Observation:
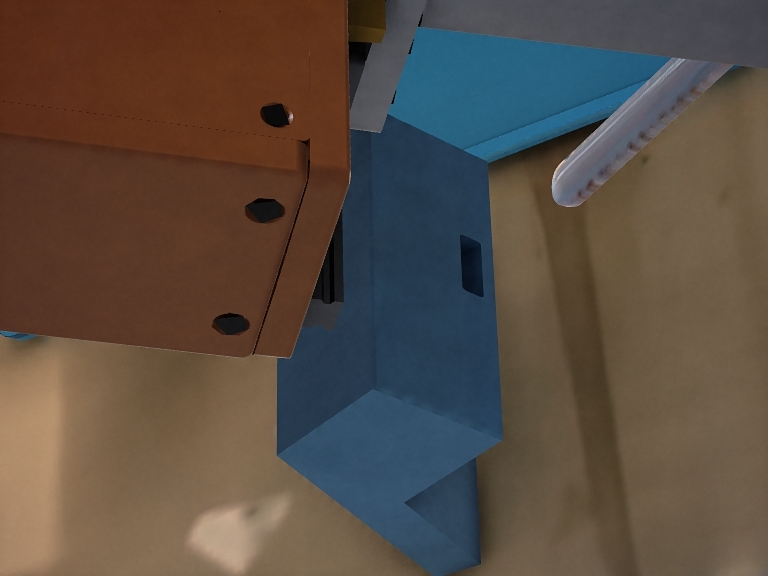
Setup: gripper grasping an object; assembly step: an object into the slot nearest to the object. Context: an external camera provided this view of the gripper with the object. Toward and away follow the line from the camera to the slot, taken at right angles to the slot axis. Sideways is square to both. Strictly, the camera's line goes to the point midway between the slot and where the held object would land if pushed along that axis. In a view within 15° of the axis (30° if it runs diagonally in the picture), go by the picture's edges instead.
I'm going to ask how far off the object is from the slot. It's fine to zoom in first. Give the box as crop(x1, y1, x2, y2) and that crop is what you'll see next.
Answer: crop(390, 100, 690, 400)
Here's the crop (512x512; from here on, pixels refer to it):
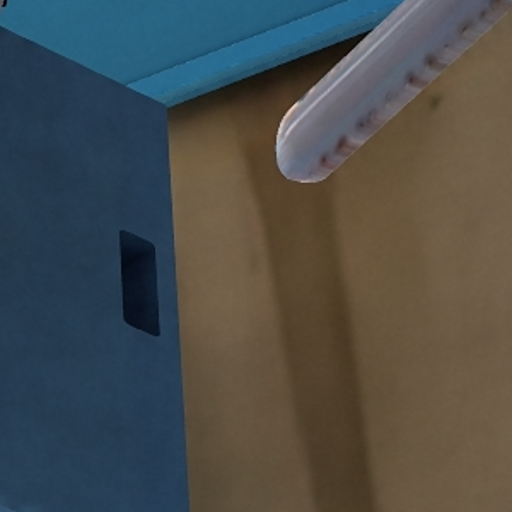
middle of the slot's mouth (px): [139, 282]
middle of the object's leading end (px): [282, 163]
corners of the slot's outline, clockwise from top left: [119, 227], [155, 244], [160, 338], [123, 322]
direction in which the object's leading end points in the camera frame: [-0.54, 0.52, 0.66]
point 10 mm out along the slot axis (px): [196, 242]
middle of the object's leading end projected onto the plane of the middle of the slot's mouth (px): [131, 272]
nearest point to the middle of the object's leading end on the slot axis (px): [290, 174]
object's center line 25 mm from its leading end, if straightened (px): [438, 51]

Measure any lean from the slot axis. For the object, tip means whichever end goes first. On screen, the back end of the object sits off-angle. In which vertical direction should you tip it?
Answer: Down

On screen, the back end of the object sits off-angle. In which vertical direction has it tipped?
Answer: Up

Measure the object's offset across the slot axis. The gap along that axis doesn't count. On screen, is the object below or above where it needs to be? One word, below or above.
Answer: above

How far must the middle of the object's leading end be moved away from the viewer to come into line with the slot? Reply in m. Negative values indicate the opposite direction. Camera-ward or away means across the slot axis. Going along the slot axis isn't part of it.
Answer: 0.000

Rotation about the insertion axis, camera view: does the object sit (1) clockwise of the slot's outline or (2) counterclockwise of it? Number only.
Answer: 2

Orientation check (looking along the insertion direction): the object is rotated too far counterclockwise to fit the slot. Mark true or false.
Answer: True
